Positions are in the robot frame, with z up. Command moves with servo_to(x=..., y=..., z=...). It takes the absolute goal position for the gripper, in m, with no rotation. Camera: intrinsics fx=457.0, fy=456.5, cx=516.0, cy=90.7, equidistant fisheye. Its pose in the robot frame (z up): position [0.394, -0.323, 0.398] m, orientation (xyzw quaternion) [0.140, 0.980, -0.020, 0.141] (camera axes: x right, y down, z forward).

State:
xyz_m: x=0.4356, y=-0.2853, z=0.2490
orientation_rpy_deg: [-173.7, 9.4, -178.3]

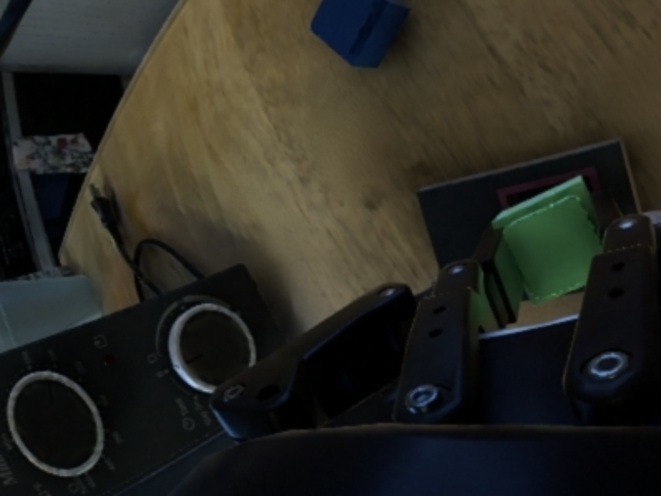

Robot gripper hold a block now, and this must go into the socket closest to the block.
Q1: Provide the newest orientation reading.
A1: [-173.7, 9.4, -178.3]

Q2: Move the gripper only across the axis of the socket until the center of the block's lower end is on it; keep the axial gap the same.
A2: servo_to(x=0.4373, y=-0.2862, z=0.2490)

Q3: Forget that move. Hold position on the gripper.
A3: servo_to(x=0.4356, y=-0.2853, z=0.2490)
